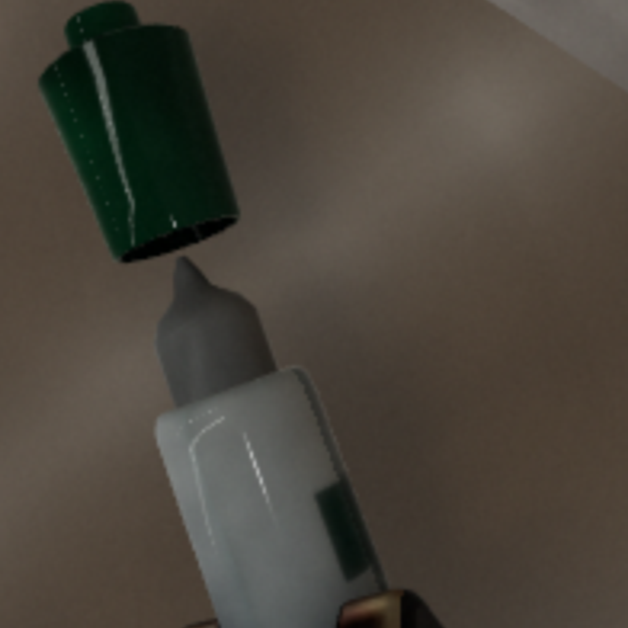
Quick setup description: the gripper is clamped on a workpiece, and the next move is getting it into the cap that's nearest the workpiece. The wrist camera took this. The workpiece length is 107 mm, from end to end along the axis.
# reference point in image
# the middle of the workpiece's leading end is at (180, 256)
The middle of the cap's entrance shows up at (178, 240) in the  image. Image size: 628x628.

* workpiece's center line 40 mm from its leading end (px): (311, 622)
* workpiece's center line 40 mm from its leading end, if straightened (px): (311, 620)
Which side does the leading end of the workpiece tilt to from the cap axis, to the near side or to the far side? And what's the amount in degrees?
far side, 1°
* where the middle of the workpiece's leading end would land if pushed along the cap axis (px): (173, 238)
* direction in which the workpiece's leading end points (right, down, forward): [-0.34, -0.93, 0.14]
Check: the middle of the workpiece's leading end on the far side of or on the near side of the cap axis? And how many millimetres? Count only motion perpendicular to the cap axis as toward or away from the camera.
Unclear from this view: probably between 4.0 mm to the near side and 6.0 mm to the far side. A closer look or another angle would help.
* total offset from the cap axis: 2.4 mm
